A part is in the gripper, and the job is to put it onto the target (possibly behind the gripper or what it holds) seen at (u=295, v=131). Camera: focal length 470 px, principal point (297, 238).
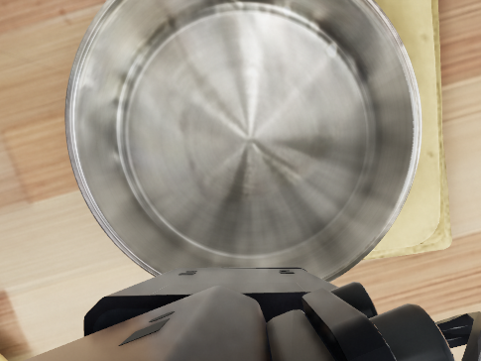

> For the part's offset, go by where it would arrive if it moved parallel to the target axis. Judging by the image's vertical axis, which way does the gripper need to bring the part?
Up

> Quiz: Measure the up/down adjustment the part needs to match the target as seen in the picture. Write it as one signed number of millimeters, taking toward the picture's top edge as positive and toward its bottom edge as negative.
+2 mm

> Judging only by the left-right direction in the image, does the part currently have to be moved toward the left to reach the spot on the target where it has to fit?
No

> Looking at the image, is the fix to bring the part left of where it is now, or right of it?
The fix is to bring it right.

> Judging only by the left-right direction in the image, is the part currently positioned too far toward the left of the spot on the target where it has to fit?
Yes

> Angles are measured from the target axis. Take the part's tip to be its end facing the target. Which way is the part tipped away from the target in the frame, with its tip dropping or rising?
dropping

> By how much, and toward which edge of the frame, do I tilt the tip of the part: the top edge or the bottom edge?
6° toward the top edge

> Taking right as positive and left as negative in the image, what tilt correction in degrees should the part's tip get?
4°
